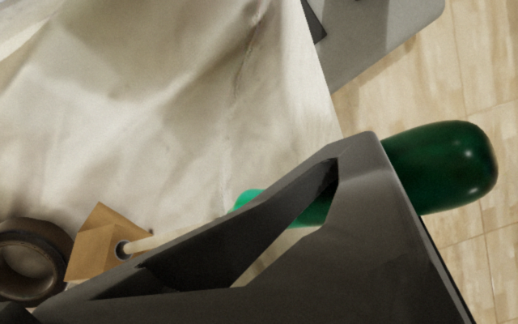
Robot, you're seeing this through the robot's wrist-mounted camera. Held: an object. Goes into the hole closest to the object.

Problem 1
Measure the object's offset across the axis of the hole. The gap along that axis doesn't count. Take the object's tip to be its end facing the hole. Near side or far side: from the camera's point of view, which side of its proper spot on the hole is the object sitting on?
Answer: Near side
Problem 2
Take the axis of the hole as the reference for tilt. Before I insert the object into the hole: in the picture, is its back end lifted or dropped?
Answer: Lifted
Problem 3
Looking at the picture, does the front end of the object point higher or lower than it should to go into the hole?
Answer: lower
